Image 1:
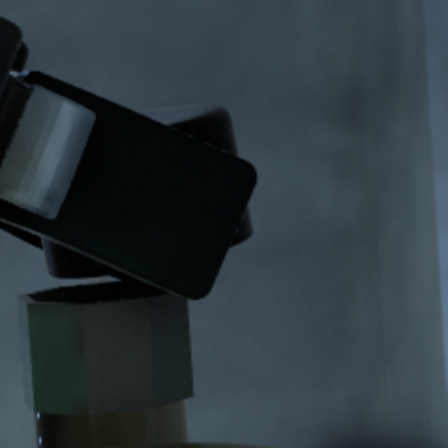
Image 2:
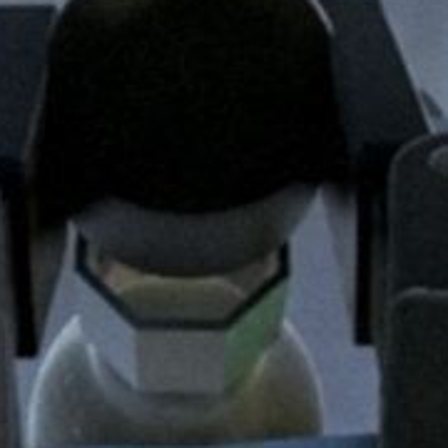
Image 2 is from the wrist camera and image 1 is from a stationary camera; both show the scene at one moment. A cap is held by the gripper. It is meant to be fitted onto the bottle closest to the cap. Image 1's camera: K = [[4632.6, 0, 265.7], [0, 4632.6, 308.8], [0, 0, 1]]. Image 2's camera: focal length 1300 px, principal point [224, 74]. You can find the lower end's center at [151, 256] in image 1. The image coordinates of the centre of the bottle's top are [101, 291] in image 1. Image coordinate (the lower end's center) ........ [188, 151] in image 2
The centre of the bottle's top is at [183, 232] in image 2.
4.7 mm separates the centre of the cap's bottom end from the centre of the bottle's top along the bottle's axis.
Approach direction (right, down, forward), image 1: [0.06, 0.99, 0.12]
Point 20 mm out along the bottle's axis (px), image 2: [184, 132]
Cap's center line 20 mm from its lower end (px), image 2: [189, 62]
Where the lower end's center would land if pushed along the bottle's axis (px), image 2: [187, 173]
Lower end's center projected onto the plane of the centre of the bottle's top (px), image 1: [153, 287]
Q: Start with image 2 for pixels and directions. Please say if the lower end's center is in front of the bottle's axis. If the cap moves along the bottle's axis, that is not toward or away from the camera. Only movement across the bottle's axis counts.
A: No
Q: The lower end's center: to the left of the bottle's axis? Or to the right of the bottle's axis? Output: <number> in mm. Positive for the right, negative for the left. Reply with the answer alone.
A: +0.5
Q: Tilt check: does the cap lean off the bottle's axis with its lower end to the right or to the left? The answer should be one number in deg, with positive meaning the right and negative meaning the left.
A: 0
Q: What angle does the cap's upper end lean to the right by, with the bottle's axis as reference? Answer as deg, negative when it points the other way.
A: 0
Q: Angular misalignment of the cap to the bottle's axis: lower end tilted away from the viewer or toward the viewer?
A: Away
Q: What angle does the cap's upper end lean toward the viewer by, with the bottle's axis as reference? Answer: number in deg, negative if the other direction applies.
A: +7
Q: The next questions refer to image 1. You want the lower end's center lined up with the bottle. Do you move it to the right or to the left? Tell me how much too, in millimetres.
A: Left, 7.8 mm
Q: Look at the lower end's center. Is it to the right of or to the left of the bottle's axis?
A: Right
